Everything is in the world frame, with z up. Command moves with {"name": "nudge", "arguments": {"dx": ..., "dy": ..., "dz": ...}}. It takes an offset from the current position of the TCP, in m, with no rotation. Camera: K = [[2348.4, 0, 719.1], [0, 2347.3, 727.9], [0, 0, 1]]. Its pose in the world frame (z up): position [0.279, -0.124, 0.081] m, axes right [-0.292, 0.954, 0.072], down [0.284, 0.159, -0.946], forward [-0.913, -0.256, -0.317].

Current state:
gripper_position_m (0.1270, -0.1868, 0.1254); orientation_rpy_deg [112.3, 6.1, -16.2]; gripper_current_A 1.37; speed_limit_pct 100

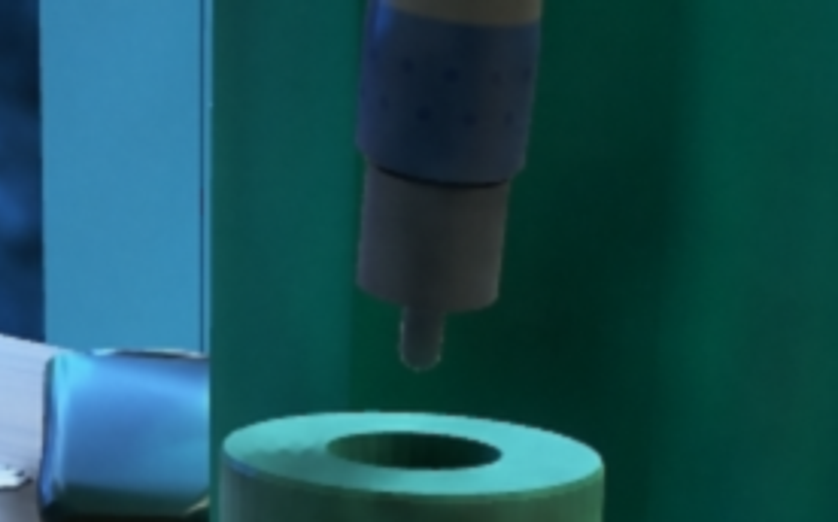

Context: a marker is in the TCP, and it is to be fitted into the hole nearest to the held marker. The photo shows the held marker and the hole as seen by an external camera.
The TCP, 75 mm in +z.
{"name": "nudge", "arguments": {"dx": 0.0000, "dy": 0.0000, "dz": 0.0750}}
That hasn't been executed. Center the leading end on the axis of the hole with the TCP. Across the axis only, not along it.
{"name": "nudge", "arguments": {"dx": -0.0014, "dy": -0.0007, "dz": 0.0000}}
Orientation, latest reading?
[112.3, 6.1, -16.2]
